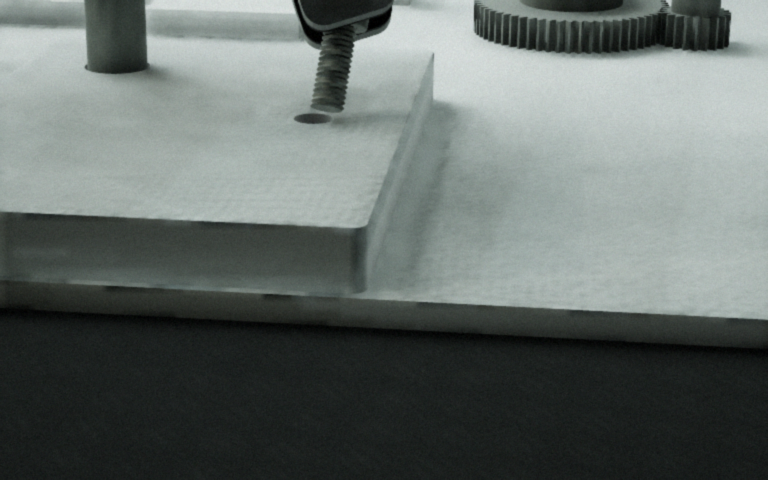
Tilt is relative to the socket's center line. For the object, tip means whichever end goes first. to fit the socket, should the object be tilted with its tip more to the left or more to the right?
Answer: right
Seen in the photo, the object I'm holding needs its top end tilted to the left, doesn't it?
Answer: Yes
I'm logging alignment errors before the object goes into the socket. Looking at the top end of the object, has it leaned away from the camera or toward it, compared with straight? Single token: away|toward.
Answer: away
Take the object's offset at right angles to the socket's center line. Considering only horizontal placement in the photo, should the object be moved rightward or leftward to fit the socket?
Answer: It should be moved leftward.
